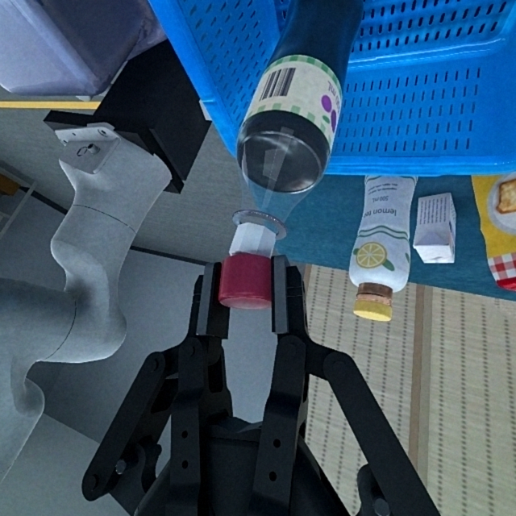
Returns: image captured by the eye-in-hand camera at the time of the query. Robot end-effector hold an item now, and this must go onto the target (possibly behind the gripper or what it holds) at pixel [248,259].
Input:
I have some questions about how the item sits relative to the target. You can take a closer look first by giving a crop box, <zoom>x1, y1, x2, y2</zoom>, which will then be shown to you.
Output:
<zoom>200, 220, 310, 330</zoom>
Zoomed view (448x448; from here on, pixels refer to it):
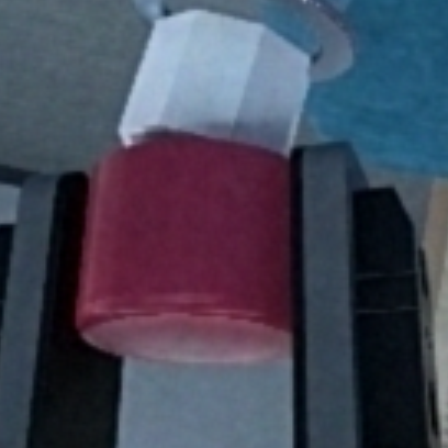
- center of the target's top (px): [200, 161]
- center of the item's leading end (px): [203, 186]
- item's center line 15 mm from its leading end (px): [197, 296]
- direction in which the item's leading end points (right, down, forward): [0.04, -0.91, 0.42]
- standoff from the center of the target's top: 5.1 mm
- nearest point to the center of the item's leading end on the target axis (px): [189, 195]
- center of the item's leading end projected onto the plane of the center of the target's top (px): [214, 150]

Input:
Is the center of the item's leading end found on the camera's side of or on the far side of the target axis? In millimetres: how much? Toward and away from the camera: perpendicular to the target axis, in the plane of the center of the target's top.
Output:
6.9 mm to the camera's side

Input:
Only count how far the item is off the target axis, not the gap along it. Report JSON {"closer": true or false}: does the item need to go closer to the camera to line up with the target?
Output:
{"closer": false}

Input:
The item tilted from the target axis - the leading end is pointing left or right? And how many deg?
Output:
13° left

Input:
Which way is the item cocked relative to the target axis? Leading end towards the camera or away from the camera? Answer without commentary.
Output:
away
